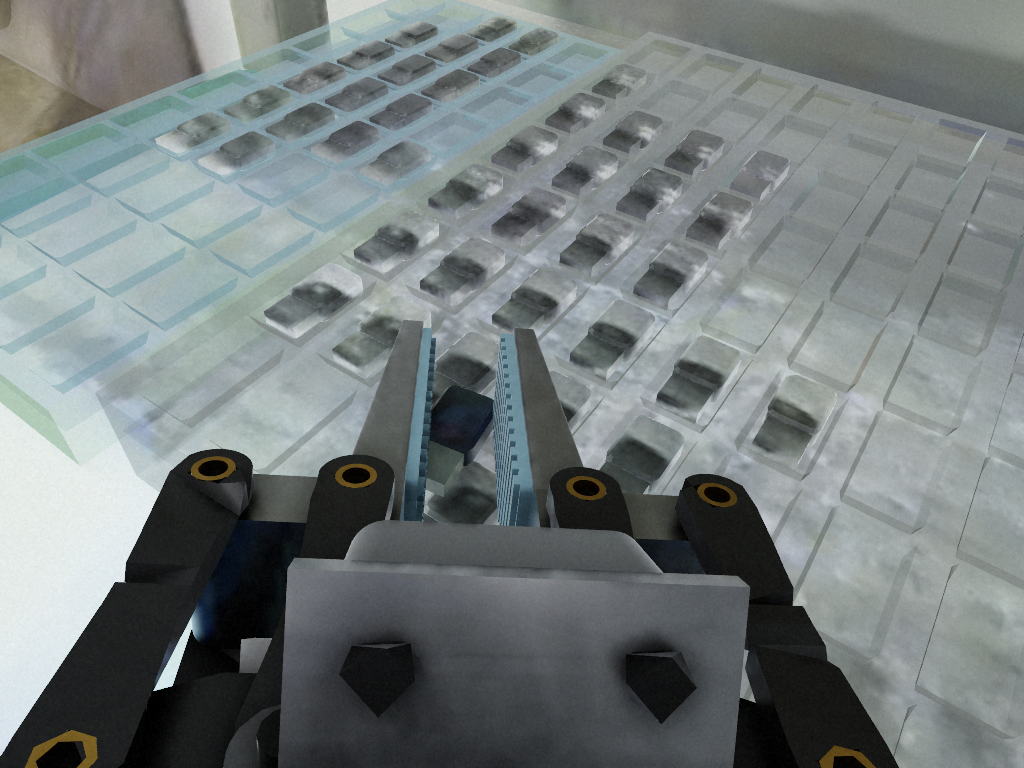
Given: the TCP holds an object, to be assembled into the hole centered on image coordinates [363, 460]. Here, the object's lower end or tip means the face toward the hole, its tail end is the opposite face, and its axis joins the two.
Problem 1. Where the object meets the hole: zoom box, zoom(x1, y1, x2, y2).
zoom(260, 260, 740, 740)
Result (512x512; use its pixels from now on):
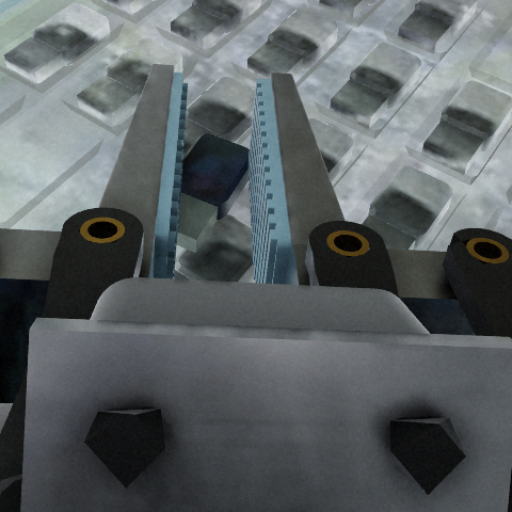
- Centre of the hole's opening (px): (110, 213)
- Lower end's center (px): (201, 200)
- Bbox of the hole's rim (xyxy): [24, 151, 190, 286]
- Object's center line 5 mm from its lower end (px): (201, 185)
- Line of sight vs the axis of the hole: 39.9 degrees
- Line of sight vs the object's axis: 40.8 degrees
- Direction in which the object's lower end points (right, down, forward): [-0.10, 0.71, 0.69]
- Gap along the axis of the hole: 6 mm
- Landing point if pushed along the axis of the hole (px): (201, 216)
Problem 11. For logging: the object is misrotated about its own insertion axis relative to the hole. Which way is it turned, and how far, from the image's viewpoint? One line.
counterclockwise 10.9 degrees
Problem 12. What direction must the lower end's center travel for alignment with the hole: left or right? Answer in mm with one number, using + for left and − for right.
21
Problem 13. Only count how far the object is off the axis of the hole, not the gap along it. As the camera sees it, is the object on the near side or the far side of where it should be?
the near side
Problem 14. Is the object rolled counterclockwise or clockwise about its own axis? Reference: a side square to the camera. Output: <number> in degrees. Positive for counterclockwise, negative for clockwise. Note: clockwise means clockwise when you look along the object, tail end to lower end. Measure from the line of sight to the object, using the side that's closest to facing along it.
-23.9
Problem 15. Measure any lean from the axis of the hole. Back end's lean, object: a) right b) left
a
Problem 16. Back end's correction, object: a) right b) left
b
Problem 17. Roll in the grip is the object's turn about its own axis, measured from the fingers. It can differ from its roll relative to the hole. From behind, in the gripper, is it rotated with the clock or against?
with
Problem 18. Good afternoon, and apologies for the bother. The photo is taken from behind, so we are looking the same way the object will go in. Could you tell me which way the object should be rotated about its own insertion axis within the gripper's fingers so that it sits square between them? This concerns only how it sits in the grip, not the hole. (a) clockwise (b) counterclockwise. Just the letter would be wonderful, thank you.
b
